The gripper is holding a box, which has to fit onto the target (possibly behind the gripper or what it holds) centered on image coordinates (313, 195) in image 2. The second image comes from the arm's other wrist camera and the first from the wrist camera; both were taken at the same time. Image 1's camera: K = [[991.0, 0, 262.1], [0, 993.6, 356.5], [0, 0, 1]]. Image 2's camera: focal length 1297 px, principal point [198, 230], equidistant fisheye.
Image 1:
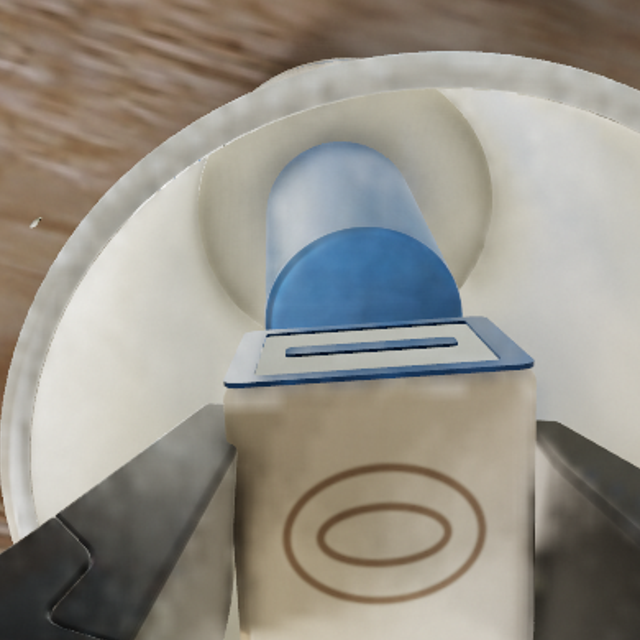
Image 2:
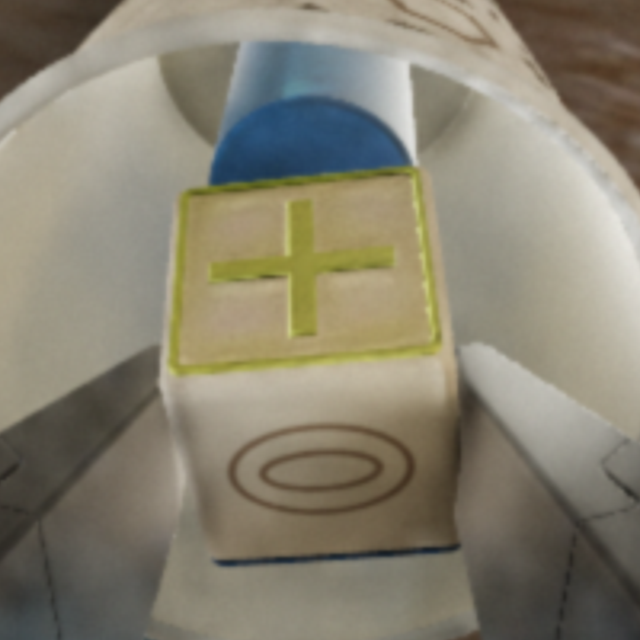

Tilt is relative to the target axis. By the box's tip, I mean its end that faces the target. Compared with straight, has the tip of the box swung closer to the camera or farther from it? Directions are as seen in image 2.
closer
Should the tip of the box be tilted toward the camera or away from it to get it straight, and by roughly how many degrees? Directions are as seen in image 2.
Away from the camera, 9.5°
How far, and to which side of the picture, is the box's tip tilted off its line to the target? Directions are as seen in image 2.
2.0° to the left
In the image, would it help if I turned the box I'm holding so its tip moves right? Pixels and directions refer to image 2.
Yes
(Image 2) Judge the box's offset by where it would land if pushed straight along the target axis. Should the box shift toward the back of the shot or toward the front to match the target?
Toward the back
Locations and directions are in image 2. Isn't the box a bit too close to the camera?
Yes
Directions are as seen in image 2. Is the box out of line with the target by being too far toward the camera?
Yes
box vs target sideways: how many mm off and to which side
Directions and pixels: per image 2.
1.1 mm, right
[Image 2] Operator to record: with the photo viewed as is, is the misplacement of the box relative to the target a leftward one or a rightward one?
Rightward
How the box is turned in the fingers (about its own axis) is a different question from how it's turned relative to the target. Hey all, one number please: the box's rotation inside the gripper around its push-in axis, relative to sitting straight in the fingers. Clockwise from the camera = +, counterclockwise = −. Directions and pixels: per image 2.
-6.2°
